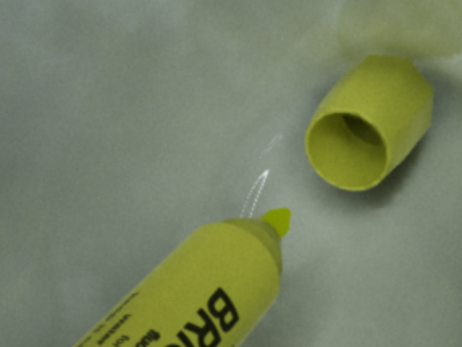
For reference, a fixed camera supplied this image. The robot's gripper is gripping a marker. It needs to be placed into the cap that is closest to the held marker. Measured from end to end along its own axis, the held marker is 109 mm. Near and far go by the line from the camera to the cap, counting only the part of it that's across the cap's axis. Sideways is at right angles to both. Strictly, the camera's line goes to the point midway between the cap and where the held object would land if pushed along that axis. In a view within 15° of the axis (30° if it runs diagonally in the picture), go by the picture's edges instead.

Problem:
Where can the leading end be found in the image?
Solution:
[281, 215]

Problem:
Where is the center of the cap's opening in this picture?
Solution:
[346, 150]

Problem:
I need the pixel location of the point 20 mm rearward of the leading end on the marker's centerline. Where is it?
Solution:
[220, 282]

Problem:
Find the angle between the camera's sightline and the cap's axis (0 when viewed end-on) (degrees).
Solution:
34

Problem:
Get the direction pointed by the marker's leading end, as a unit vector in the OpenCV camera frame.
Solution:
[0.40, -0.39, 0.83]

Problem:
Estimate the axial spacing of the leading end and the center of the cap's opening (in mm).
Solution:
21.2

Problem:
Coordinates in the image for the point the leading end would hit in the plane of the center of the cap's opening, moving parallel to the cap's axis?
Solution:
[329, 156]

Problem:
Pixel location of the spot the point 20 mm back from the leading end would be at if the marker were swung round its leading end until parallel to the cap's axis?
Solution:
[227, 282]

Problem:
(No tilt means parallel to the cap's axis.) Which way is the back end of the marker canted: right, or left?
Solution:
It's canted left.

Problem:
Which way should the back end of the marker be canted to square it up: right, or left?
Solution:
It should be canted right.

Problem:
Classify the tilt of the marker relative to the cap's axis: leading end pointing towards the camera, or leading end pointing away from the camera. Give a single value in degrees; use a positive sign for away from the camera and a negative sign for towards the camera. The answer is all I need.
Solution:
-2

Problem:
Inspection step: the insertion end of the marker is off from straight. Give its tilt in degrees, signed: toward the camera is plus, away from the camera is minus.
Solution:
2°

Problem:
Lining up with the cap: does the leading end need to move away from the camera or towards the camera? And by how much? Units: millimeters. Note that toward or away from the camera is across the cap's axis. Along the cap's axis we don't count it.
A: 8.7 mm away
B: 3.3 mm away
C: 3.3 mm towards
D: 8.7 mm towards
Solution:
C

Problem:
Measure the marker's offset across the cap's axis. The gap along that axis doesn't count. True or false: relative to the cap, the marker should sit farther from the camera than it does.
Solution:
False

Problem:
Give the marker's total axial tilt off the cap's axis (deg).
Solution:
4
